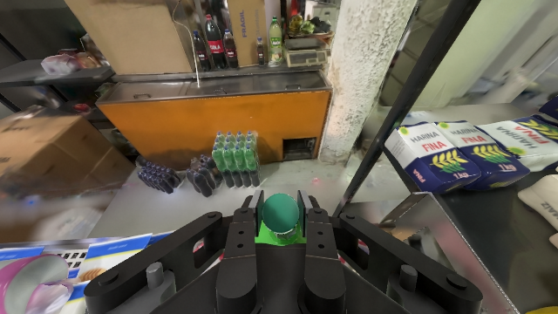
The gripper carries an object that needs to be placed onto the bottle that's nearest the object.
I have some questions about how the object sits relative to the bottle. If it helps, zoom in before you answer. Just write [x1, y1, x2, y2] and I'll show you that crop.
[230, 160, 330, 260]
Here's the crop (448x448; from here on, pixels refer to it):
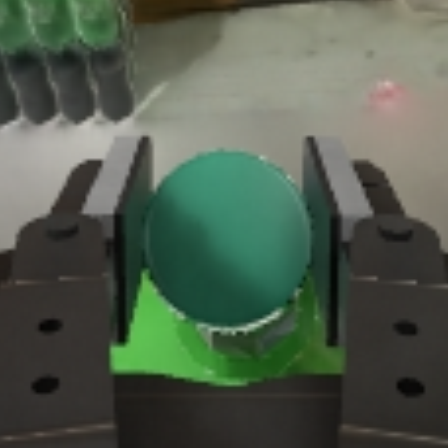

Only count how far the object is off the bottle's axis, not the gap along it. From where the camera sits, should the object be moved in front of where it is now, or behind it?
behind

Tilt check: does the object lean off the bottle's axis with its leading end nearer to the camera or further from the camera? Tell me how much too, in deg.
Further, 17°

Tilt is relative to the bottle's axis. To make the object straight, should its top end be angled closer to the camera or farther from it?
It should be angled farther from the camera.

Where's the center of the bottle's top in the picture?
(243, 277)

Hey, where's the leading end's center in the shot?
(227, 245)

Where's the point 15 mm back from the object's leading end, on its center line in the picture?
(227, 235)

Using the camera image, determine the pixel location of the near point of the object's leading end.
(227, 334)

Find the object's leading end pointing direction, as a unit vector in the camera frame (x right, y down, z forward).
[0.01, 0.43, 0.91]

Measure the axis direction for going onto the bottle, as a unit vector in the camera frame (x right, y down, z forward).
[0.02, 0.67, 0.74]

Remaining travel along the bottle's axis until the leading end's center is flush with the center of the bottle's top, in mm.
21.9 mm

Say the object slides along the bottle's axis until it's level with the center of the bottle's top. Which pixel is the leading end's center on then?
(228, 288)
